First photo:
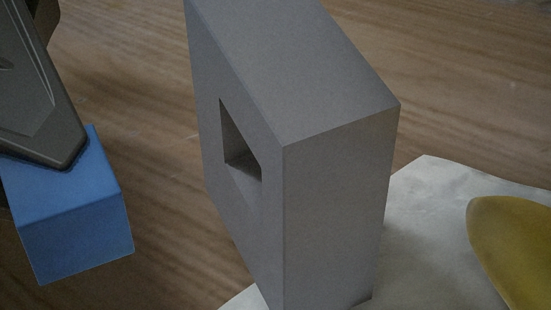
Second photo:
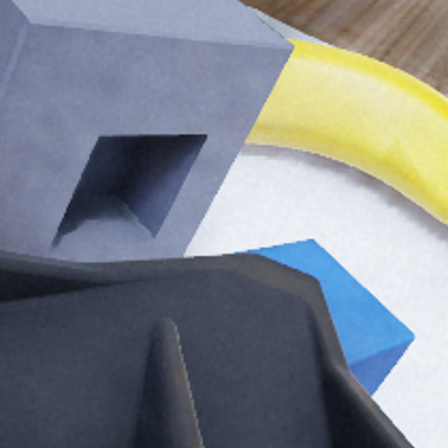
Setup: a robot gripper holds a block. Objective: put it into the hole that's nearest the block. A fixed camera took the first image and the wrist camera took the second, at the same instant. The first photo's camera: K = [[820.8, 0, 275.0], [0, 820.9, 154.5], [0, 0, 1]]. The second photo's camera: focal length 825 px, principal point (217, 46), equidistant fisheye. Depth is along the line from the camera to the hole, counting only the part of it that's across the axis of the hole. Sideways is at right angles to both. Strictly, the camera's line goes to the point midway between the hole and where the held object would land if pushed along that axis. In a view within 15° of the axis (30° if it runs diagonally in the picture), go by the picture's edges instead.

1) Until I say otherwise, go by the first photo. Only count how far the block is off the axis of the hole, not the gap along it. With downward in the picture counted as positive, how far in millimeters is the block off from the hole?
-6 mm
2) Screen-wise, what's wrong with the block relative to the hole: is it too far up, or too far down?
It's too far up on the screen.
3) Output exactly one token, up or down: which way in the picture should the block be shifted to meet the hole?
down
